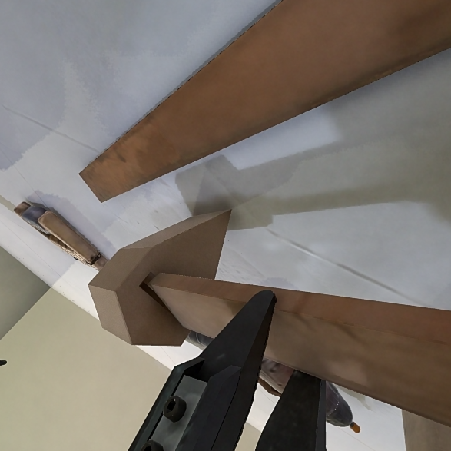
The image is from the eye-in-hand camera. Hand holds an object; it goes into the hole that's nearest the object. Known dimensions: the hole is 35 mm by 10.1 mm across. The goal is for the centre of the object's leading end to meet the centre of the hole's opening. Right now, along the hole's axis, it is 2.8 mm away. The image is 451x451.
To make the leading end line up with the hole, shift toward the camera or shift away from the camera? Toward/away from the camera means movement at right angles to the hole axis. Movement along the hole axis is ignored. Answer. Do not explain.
Toward
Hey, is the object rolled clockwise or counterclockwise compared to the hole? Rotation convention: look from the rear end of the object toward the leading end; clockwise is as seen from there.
Clockwise
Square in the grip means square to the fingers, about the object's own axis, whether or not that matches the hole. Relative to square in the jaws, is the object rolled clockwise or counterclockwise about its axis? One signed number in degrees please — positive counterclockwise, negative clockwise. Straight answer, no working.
-9
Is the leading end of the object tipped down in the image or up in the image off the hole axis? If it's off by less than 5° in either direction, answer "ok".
ok
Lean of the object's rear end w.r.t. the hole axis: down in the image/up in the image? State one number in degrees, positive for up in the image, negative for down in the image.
-1
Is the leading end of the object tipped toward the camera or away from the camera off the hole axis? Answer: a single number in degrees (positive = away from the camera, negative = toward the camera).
-1
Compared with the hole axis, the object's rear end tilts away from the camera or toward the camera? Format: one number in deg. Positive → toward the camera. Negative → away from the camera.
-1
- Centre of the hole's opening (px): (166, 298)
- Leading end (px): (171, 300)
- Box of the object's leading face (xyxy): [147, 271, 192, 326]
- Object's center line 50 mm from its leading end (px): (228, 314)
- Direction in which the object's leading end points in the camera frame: [-0.63, 0.04, 0.78]
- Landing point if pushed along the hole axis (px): (168, 299)
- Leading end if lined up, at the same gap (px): (169, 298)
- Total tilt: 1°
